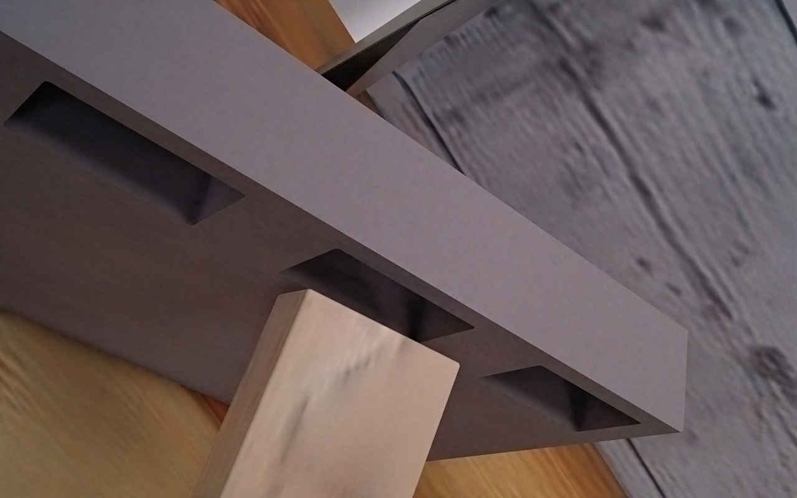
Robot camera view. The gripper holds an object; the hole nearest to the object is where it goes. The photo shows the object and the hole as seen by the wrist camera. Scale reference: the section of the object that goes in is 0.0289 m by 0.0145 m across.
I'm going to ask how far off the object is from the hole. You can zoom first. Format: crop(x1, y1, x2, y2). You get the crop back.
crop(170, 88, 580, 498)
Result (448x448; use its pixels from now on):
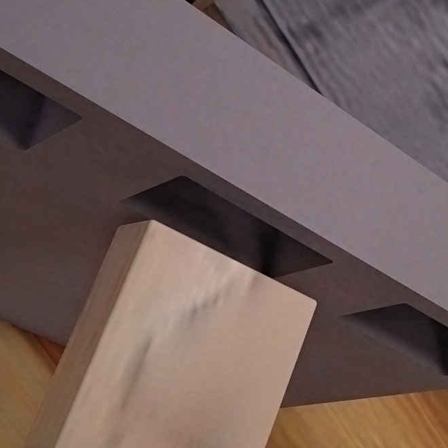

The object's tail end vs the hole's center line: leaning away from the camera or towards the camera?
away

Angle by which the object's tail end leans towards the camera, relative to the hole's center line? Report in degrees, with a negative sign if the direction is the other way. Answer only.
-11

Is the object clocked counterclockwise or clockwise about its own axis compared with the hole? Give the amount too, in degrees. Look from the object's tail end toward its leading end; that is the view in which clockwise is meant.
counterclockwise, 10 degrees

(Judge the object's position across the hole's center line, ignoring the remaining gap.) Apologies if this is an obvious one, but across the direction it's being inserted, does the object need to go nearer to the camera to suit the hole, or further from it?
further

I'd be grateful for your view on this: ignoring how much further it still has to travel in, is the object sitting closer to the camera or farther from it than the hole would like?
closer

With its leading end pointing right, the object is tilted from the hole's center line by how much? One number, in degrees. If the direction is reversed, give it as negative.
+9

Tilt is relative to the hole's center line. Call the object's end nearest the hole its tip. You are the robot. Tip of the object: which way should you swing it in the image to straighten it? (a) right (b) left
b

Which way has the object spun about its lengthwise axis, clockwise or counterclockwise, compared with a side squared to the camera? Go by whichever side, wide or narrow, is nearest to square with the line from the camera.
clockwise
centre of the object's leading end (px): (218, 262)
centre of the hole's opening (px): (227, 232)
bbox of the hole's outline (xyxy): [117, 174, 335, 280]
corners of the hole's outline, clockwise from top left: (117, 201), (182, 174), (335, 262), (265, 280)
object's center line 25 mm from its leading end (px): (153, 423)
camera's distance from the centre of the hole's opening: 15.1 cm
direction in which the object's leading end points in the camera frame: [0.36, -0.89, 0.29]
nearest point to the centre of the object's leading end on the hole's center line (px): (219, 267)
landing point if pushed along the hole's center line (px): (226, 226)
